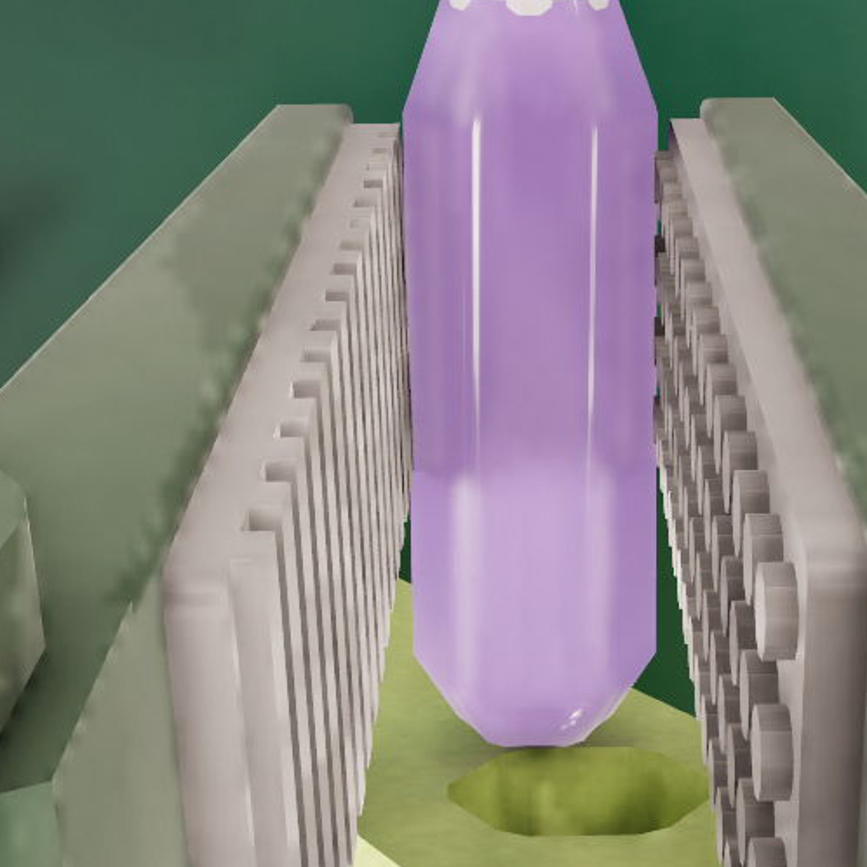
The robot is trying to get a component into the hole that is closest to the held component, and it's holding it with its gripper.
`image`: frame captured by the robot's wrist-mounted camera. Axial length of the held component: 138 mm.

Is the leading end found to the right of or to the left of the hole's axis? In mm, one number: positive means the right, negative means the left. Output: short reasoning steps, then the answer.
Leading end at [535, 711], hole at [581, 788]
Gap along the axis ≈ 2.9 mm
Pushed straight in, it lands at [535, 751]
Its miss has a component of 45.1 px to the left
Scale that way ≈ 14.94 px/mm
Offset = 45.1 / 14.94 = 3.0 mm
So: -3.0
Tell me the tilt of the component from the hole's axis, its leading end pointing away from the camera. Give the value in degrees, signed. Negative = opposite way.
10
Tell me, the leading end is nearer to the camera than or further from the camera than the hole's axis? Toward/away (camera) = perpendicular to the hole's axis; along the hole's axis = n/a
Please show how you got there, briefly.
Leading end at [535, 711], hole at [581, 788]
Gap along the axis ≈ 2.9 mm
Pushed straight in, it lands at [535, 751]
Its miss has a component of 38.2 px further from the camera
Scale that way ≈ 5.1 px/mm
Offset = 38.2 / 5.1 = 7.5 mm
So: Further
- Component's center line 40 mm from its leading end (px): [530, 125]
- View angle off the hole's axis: 70°
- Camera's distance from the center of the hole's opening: 13.0 cm
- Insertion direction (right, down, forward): [0.01, 0.97, 0.24]
